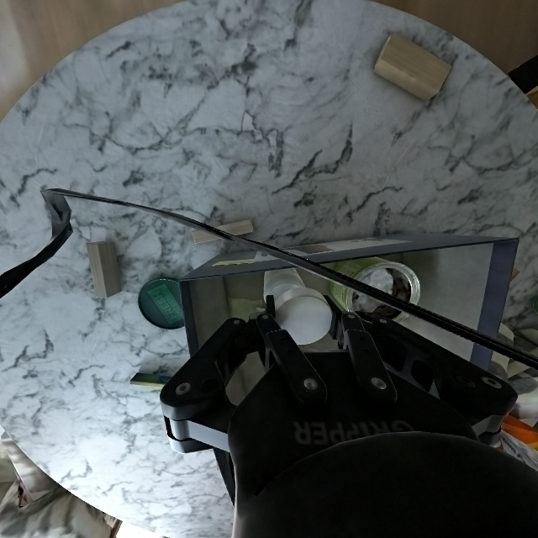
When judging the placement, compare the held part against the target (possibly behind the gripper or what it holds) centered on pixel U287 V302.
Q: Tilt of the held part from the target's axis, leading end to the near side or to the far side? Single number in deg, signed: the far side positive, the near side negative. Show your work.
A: If it were straight, the held part would be seen about 30° from end-on
It's seen about 36° from end-on
Its rear end leans 36 - 30 = 6° to the far side, so its leading end points to the near side
Final answer: -6

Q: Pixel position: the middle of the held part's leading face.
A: (300, 312)

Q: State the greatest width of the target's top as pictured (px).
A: 42 px

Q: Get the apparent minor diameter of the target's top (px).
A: 38 px

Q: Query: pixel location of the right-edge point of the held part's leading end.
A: (327, 304)

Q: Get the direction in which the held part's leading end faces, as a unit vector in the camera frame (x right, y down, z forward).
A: [-0.02, -0.36, 0.93]

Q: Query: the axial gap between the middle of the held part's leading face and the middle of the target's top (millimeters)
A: 23.3 mm

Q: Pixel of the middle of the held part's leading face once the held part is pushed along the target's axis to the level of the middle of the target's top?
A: (295, 300)
